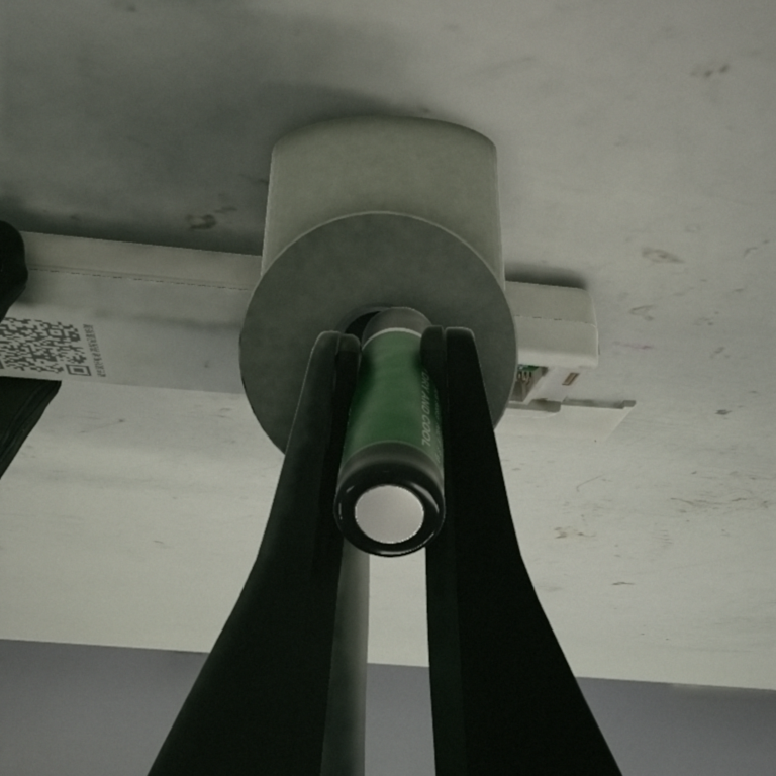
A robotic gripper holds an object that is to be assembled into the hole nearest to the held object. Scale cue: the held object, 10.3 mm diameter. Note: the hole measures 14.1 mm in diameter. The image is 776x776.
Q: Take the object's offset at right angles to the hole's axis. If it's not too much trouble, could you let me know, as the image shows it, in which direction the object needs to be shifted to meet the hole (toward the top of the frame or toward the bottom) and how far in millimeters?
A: Toward the bottom of the frame, 2 mm

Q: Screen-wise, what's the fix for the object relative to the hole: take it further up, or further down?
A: Take it further down on the screen.

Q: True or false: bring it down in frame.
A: True

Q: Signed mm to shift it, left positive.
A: 4 mm

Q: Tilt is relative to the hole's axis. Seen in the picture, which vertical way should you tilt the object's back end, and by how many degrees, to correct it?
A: Up, 23.2°
